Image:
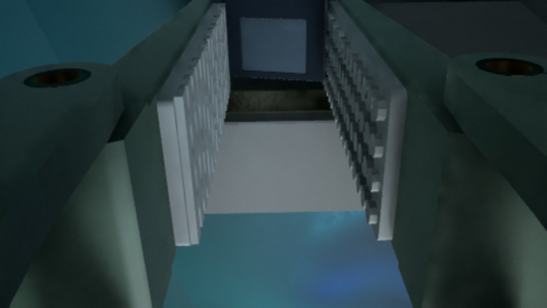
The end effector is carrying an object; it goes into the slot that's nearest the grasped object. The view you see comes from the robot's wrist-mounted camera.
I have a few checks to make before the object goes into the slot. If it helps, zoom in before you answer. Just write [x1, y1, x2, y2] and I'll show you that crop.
[210, 0, 410, 200]
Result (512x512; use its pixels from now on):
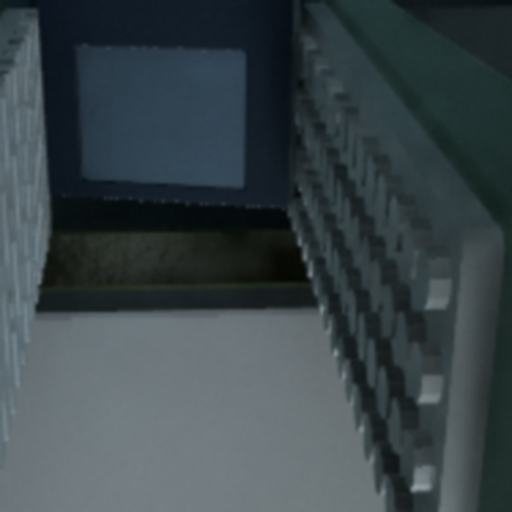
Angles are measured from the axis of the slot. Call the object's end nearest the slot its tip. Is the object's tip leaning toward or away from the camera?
It's leaning toward the camera.
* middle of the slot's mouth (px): (174, 257)
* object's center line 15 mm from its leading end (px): (164, 38)
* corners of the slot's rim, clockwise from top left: (29, 235), (316, 230), (329, 282), (22, 287)
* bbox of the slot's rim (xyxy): [22, 230, 329, 287]
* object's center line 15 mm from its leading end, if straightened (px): (166, 48)
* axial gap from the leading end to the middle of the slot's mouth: 7.4 mm
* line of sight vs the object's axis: 73 degrees
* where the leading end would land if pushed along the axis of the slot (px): (167, 259)
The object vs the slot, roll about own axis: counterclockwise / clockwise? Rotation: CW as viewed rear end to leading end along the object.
clockwise
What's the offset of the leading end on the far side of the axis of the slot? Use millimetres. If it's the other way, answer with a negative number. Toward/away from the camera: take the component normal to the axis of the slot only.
-0.4
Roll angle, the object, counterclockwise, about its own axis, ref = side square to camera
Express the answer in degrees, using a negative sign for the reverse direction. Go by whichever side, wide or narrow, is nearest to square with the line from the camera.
-14
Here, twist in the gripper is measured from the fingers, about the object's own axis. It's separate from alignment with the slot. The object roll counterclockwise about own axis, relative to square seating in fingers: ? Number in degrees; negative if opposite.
-15
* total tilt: 11 degrees
